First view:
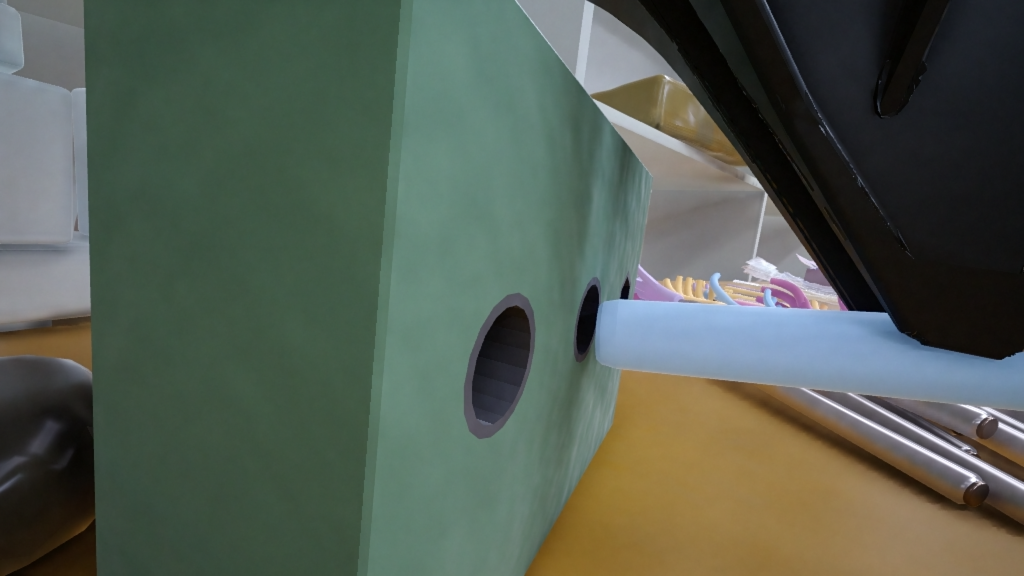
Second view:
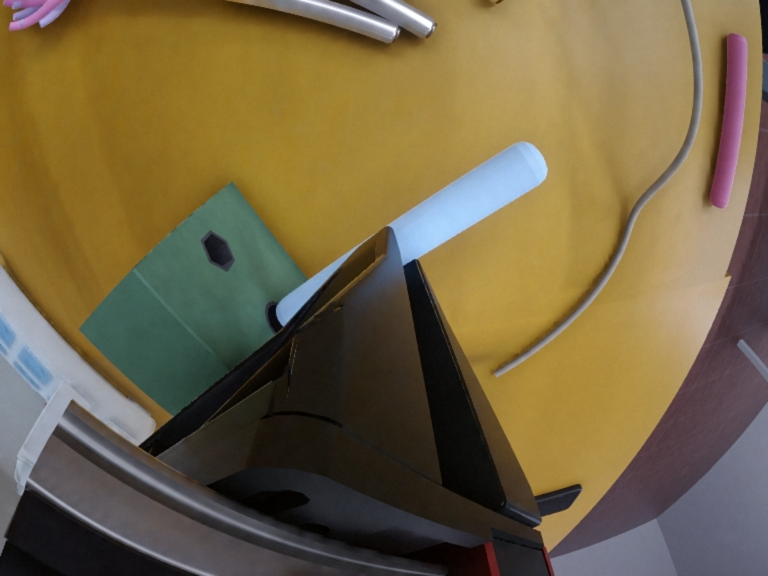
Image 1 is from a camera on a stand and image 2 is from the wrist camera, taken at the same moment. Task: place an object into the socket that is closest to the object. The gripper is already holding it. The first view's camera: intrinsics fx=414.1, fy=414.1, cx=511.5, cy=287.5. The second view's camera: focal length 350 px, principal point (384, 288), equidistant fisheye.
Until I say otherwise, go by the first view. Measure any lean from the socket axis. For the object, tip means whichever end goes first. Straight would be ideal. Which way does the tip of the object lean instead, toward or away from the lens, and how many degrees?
Toward the lens, 6.5°
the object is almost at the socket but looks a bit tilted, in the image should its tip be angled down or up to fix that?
its tip should be angled up.
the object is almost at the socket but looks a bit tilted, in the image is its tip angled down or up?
its tip is angled down.
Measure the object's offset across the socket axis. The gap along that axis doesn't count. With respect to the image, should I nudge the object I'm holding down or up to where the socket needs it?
up
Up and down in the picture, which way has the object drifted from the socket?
Down
